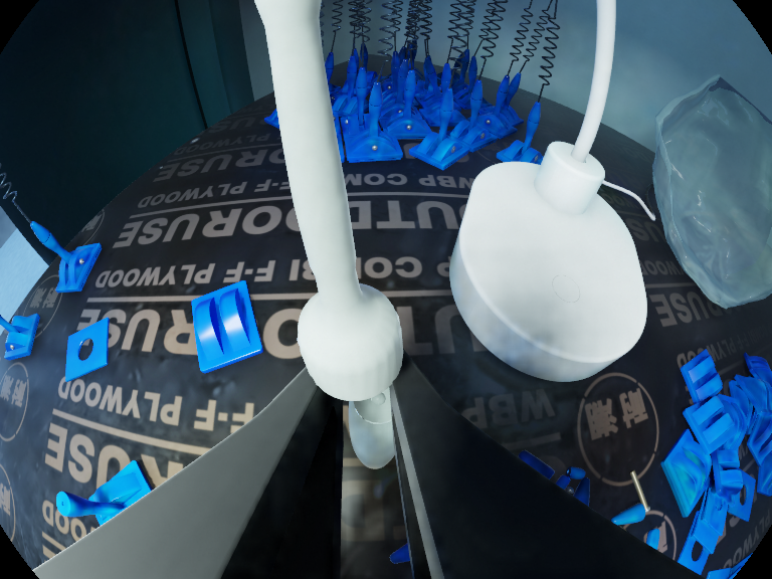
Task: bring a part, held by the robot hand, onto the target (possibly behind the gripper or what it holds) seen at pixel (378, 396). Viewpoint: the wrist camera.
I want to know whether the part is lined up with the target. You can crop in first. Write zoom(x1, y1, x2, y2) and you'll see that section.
zoom(260, 260, 450, 450)
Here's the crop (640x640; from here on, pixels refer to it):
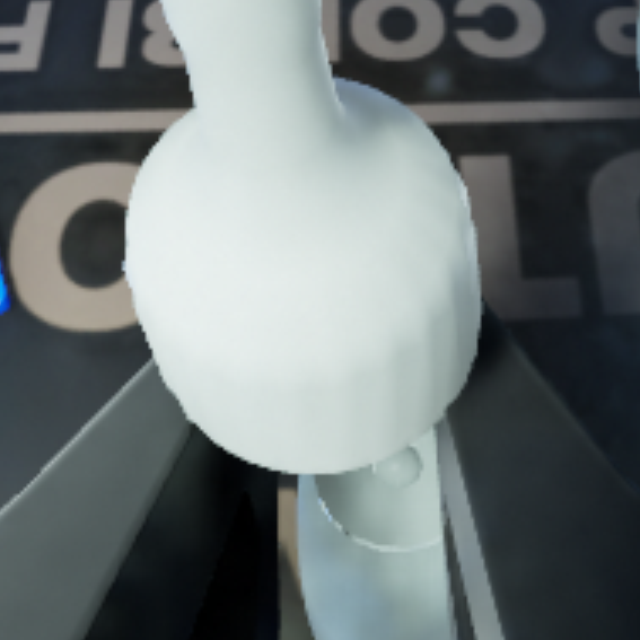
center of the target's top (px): [397, 460]
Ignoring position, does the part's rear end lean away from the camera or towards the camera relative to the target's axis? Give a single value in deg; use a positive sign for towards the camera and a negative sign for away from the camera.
-4.6
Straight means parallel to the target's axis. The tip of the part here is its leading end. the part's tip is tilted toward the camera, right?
yes
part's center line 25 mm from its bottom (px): [246, 13]
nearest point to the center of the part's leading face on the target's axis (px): [406, 340]
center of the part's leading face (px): [318, 324]
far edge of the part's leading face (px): [318, 190]
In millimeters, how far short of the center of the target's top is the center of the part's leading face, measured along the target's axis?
Can't tell exactly from nearly end-on: probably 21 to 32 mm. A side view would help.
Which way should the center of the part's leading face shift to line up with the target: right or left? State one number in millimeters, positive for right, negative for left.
4.9
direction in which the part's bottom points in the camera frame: [0.02, 0.63, 0.78]
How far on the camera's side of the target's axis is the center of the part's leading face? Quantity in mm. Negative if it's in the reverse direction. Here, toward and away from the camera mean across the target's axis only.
-1.1
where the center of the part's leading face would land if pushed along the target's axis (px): [335, 448]
